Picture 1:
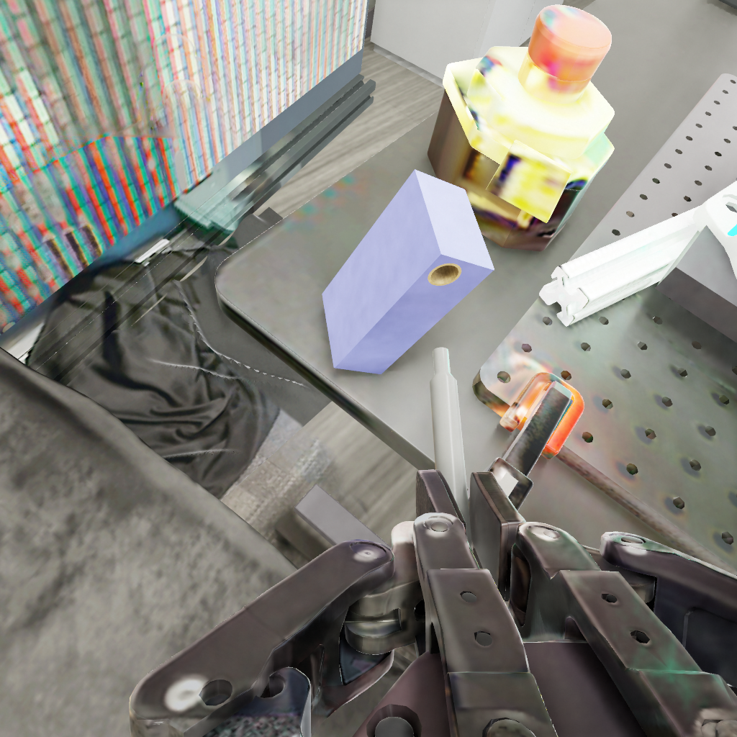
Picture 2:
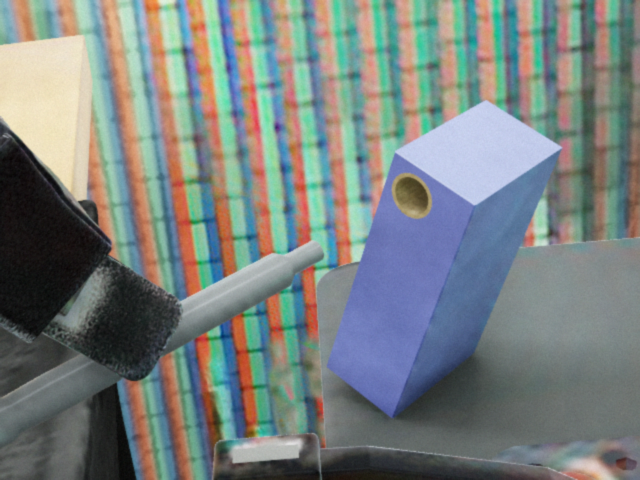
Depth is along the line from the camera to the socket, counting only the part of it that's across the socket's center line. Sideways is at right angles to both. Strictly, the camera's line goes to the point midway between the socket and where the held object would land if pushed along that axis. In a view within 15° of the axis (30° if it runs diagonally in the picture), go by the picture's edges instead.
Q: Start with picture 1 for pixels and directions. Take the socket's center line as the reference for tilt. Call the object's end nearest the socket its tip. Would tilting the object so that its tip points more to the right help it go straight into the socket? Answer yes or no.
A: no

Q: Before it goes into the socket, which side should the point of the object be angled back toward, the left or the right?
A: It should be angled back toward the left.

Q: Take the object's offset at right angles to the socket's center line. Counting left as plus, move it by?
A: -9.9 mm

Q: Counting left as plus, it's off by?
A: 9.9 mm

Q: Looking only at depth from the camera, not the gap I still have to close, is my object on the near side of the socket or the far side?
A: It's on the far side.

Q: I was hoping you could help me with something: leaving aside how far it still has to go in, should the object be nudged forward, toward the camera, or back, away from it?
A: forward

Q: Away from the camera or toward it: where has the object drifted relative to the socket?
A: Away from it
